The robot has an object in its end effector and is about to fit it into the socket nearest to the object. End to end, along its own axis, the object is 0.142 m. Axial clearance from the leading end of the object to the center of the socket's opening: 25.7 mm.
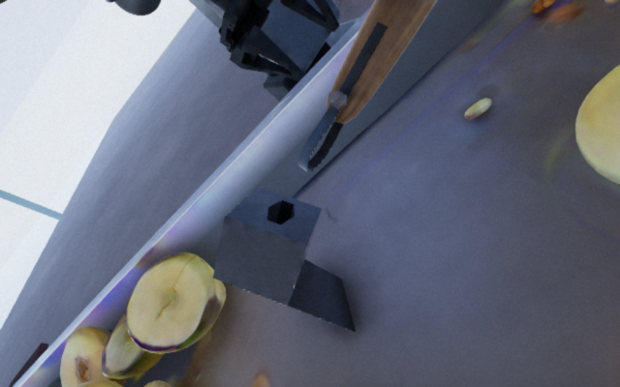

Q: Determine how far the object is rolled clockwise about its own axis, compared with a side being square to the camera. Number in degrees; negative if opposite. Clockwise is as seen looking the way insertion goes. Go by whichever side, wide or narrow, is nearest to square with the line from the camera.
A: 19
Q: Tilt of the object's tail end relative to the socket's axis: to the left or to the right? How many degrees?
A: 14° right
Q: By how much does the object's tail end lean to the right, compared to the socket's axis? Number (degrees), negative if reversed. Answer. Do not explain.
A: 14
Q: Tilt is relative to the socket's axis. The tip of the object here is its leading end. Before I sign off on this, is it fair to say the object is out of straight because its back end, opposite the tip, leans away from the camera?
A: Yes
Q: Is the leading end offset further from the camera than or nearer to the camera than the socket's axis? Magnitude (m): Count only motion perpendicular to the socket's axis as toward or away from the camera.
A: 0.008 m nearer
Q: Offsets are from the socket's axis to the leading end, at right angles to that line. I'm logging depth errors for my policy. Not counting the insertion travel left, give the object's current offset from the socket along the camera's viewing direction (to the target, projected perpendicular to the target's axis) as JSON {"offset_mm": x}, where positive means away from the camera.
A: {"offset_mm": -8}
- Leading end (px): [305, 169]
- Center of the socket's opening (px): [281, 211]
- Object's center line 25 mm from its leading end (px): [337, 115]
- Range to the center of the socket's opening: 14.6 cm
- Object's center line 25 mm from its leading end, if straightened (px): [322, 109]
